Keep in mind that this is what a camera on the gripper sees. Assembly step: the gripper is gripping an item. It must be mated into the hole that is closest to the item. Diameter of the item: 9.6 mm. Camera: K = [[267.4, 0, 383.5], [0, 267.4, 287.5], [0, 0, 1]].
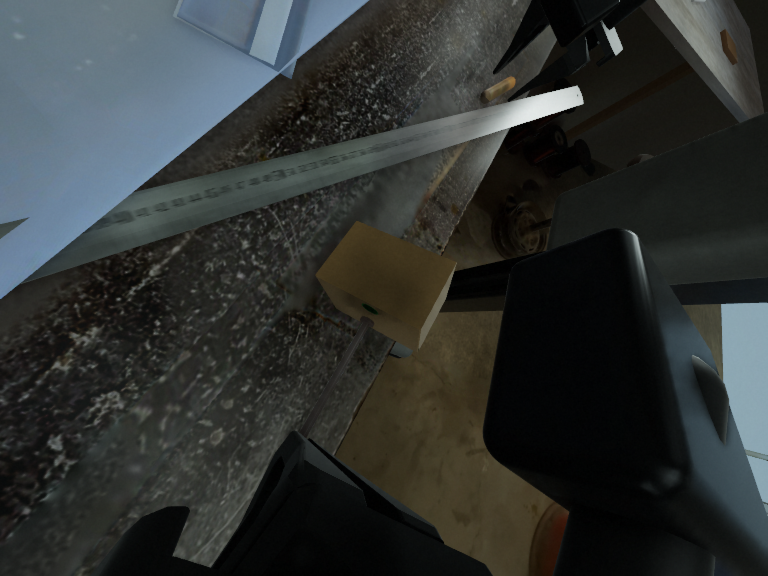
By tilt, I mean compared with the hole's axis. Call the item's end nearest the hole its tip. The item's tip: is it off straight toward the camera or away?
Away, by 9°.
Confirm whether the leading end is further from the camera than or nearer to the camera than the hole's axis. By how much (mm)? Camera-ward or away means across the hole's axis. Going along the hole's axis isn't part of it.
Unclear from this view: somewhere between 3.0 mm nearer and 7.0 mm further. I'd look again from closer, or from another side.
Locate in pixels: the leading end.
(368,319)
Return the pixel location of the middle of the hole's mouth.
(369,309)
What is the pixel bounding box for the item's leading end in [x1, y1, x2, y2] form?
[361, 314, 375, 323]
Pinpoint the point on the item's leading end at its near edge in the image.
(370,316)
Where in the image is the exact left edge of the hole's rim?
(362,304)
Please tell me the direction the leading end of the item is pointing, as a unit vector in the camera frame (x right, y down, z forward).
[0.43, -0.76, 0.49]
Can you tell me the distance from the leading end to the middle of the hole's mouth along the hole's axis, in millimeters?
5.2 mm
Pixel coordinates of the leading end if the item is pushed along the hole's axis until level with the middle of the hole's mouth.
(372,312)
